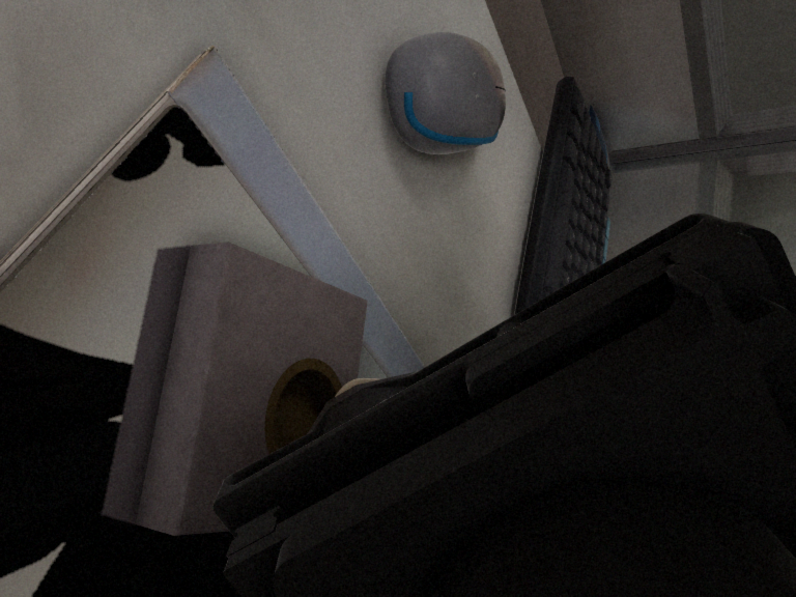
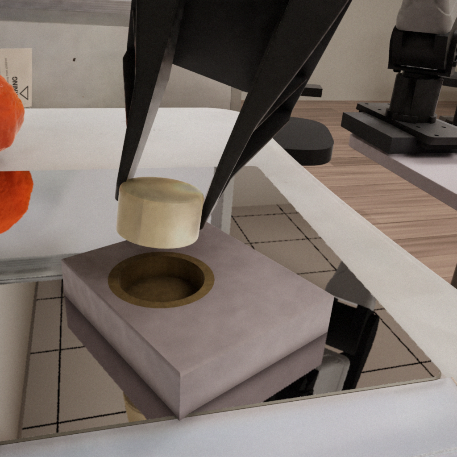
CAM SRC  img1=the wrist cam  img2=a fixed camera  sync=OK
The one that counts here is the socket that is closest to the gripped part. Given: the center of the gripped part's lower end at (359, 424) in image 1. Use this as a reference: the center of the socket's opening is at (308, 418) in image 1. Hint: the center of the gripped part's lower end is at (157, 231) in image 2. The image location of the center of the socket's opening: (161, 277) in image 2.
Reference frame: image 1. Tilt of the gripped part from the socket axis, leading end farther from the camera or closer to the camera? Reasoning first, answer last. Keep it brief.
If it were straight, the gripped part would be seen about 54° from end-on
It's seen about 47° from end-on
Its tail end leans 54 - 47 = 7° closer to the camera, so its leading end points farther from the camera
So: Farther
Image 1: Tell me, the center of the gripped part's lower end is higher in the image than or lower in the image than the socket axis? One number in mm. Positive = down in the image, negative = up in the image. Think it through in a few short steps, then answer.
Leading end at (359, 424), socket at (308, 418)
Gap along the axis ≈ 20.2 mm
Pushed straight in, it lands at (311, 419)
Its miss has a component of 0.4 px down in the image
Scale that way ≈ 3.0 px/mm
Offset = 0.4 / 3.0 = 0.1 mm
So: 0.1
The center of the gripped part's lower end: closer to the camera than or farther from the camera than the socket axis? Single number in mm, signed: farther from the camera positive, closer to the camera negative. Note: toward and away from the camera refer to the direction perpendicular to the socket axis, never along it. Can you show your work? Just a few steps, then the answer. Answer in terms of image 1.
Image 1: leading end at (359, 424), socket at (308, 418)
Image 2: leading end at (157, 231), socket at (161, 277)
Let g be the gap along the axis, d the offset away from image 1's camera, and s the offset downward in image 1
s ≈ 0.1 mm
In image 1 it looks 16.5 mm out along the axis: 0.76 g + 0.65 d = 16.5
In image 2 it looks 16.6 mm out along the axis: 0.85 g - 0.3 d + 0.44 s = 16.6
Solving: g = 20.1 mm, d = 1.8 mm
So: 1.8
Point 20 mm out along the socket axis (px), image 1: (355, 423)
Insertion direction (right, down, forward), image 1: [-0.84, 0.02, 0.54]
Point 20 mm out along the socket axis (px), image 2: (162, 231)
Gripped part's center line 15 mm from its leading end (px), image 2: (162, 193)
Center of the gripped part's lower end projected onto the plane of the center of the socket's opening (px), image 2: (157, 278)
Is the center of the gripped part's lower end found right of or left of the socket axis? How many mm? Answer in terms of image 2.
Left, 1.6 mm
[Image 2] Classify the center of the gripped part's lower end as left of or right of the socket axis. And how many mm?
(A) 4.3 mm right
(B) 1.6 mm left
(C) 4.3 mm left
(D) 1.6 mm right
B
